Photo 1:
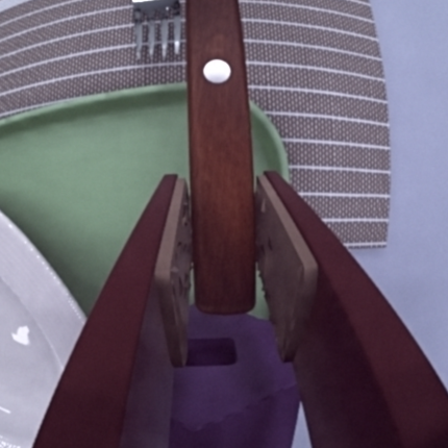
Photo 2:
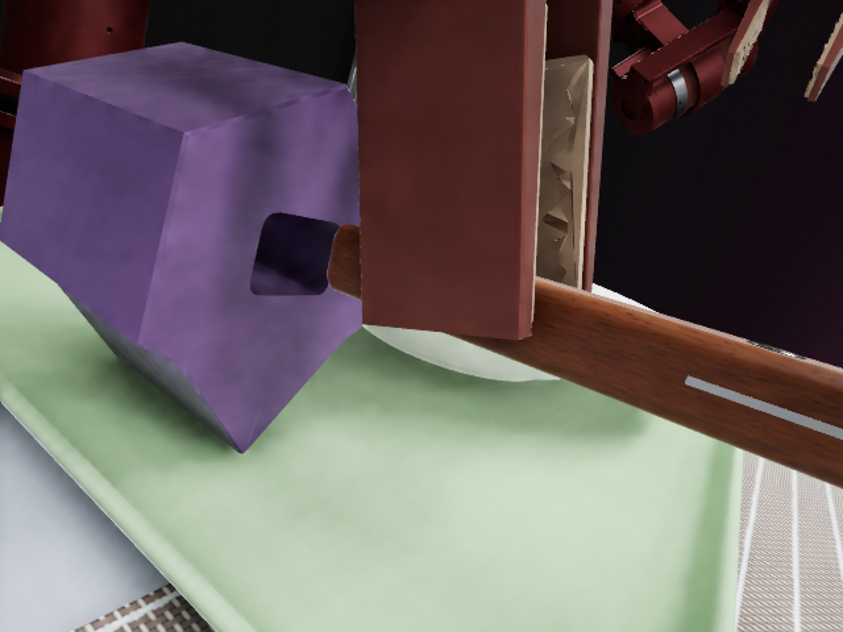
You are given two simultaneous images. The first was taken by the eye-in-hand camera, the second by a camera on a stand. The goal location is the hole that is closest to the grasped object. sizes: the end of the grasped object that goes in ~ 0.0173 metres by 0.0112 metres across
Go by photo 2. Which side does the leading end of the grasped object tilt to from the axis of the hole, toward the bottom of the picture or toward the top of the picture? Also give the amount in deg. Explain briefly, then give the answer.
Leading end at (352, 255)
50 mm back along its center line: (644, 359)
If it were straight, that would be at (635, 385)
The difference has a component of 26.7 px toward the top of the picture
At about 7.81 px/mm, that's 26.7 / 7.81 = 3.4 mm
Its tail end leans asin(3.4 / 50) = 4° that way, so its leading end points toward the bottom of the picture
Answer: Down, 4°
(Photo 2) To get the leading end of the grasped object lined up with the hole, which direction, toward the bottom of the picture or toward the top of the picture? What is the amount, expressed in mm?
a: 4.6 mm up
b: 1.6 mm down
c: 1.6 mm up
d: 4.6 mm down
d
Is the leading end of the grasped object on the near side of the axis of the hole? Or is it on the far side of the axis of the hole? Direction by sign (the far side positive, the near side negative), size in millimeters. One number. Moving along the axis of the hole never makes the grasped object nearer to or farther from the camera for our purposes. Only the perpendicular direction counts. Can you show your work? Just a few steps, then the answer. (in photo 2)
Photo 2: leading end at (352, 255), hole at (299, 257)
Photo 1: leading end at (225, 309), hole at (202, 351)
Let g be the gap along the axis, d the offset away from photo 2's camera, and s the offset downward in photo 2
s ≈ -4.6 mm
In photo 2 it looks 8.0 mm out along the axis: 0.74 g + 0.67 d + 0.02 s = 8.0
In photo 1 it looks 7.4 mm across the axis (right is positive): -0.94 d + 0.33 s = 7.4
Solving: g = 19.5 mm, d = -9.5 mm
Answer: -9.5
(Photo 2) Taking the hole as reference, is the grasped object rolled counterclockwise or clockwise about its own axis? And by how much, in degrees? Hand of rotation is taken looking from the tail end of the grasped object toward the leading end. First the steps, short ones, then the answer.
Across its leading end, its midline runs from (345, 284) to (360, 226)
Matched to the hole, that would run from (345, 284) to (359, 226)
So it's rolled about 1° clockwise
Answer: Clockwise, 1°
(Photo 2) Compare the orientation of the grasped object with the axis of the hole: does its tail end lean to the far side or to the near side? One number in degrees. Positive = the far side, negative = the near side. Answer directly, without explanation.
-3
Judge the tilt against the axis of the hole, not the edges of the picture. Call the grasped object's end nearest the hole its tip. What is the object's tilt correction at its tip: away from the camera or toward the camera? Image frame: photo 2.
The tip needs 3° toward the camera.
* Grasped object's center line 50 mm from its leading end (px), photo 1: (219, 126)
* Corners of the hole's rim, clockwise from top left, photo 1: (173, 338), (236, 337), (238, 365), (165, 366)
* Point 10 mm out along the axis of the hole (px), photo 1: (200, 326)
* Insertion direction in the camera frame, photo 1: [0.07, 0.98, 0.19]
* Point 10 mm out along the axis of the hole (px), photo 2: (333, 274)
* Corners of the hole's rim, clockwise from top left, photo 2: (267, 209), (346, 224), (324, 295), (244, 295)
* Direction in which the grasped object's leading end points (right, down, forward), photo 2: [-0.80, -0.32, 0.50]
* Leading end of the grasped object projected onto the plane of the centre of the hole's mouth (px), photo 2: (278, 221)
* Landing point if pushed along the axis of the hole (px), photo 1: (227, 362)
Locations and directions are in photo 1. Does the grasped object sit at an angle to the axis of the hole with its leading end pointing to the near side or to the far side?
Far side
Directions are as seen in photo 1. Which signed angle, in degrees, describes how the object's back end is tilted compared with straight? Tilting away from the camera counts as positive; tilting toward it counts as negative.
-5°
